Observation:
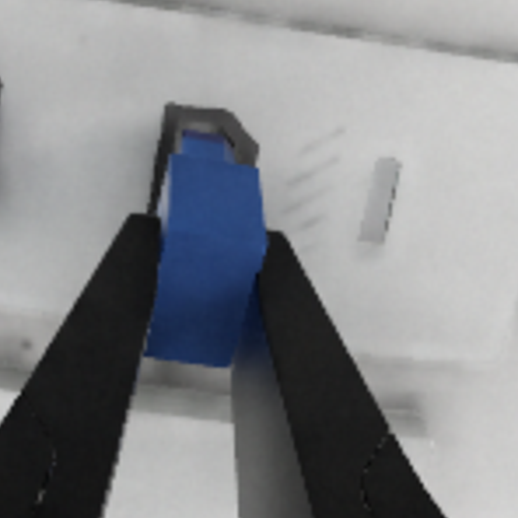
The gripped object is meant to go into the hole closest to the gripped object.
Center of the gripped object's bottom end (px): (198, 181)
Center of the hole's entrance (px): (202, 183)
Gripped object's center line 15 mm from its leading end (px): (199, 244)
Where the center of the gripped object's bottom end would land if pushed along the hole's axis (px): (197, 174)
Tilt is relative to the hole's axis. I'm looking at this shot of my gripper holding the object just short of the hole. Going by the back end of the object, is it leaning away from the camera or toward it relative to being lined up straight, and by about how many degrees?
Away from the camera, 17°
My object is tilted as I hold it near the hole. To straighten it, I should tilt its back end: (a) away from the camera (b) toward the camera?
b
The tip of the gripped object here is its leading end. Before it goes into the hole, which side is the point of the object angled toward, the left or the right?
It's angled toward the right.
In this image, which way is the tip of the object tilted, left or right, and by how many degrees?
Right, 2 degrees
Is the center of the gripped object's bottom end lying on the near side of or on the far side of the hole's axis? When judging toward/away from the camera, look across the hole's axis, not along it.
Near side
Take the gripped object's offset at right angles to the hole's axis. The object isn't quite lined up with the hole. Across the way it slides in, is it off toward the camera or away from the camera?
toward
